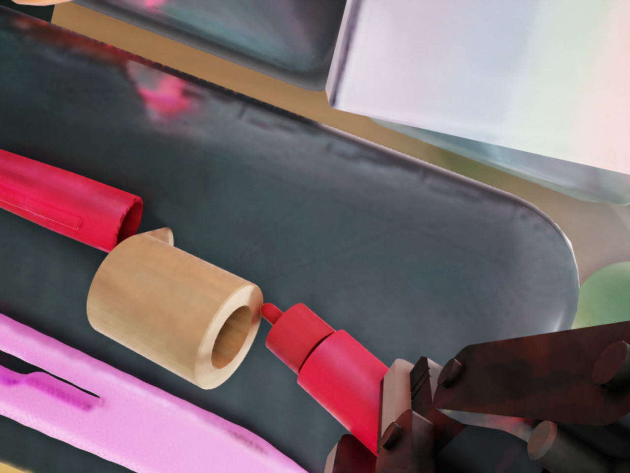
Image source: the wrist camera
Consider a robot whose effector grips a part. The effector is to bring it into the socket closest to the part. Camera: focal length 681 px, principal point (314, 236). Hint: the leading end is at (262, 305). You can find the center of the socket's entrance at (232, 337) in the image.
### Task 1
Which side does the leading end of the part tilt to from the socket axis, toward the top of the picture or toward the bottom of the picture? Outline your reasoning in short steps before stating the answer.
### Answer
Leading end at (262, 305)
30 mm back along its center line: (342, 376)
If it were straight, that would be at (358, 351)
The difference has a component of 29.6 px toward the bottom of the picture
At about 3.88 px/mm, that's 29.6 / 3.88 = 7.6 mm
Its tail end leans asin(7.6 / 30) = 15° that way, so its leading end points toward the top of the picture
=> Up
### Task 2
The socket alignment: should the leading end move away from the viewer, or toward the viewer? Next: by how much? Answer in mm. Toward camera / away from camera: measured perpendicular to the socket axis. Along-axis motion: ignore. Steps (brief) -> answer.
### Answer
Leading end at (262, 305), socket at (232, 337)
Gap along the axis ≈ 0.6 mm
Pushed straight in, it lands at (261, 305)
Its miss has a component of 11.3 px away from the viewer
Scale that way ≈ 1.43 px/mm
Offset = 11.3 / 1.43 = 7.9 mm
=> 7.9 mm toward
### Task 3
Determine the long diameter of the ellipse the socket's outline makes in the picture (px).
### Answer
70
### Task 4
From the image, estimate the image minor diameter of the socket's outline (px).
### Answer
27
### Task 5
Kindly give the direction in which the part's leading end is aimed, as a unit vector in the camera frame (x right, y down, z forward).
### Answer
[-0.72, -0.57, 0.39]
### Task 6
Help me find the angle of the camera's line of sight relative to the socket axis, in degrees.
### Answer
67
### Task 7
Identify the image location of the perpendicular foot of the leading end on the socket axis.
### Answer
(234, 338)
